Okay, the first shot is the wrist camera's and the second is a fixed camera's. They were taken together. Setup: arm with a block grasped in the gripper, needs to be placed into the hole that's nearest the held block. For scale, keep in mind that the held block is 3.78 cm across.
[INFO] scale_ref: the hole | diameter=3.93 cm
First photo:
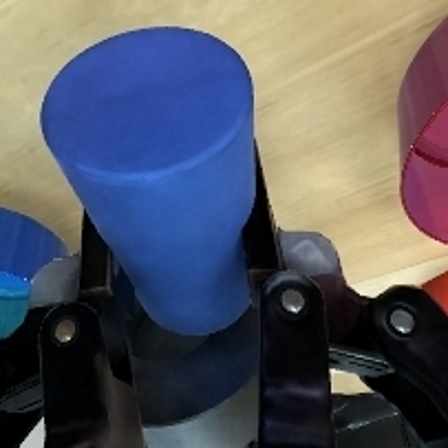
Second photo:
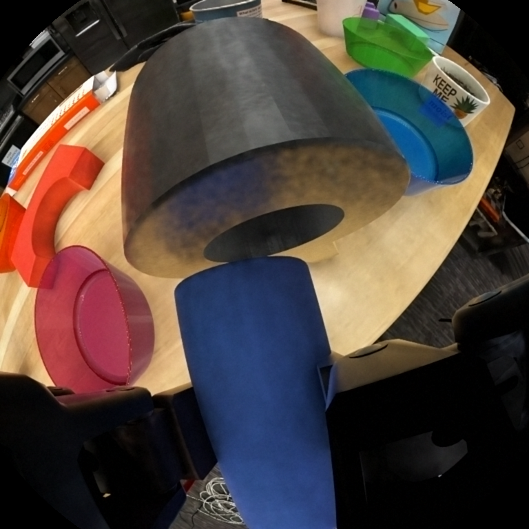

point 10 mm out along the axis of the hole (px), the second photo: (286, 274)
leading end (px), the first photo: (196, 277)
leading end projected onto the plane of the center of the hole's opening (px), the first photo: (200, 290)
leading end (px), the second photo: (241, 280)
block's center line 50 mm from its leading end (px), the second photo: (281, 445)
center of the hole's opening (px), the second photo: (275, 238)
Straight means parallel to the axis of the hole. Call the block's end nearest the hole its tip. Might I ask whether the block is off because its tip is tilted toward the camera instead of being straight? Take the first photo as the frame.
No
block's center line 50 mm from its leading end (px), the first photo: (169, 182)
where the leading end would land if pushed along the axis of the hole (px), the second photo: (234, 254)
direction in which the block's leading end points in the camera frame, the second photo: [-0.23, -0.93, 0.28]
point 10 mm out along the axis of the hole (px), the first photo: (155, 286)
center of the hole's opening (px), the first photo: (162, 302)
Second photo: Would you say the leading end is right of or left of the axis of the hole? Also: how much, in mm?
left, 12.3 mm
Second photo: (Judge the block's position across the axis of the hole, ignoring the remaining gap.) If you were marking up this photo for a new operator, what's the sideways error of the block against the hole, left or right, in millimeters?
Left, 12.3 mm
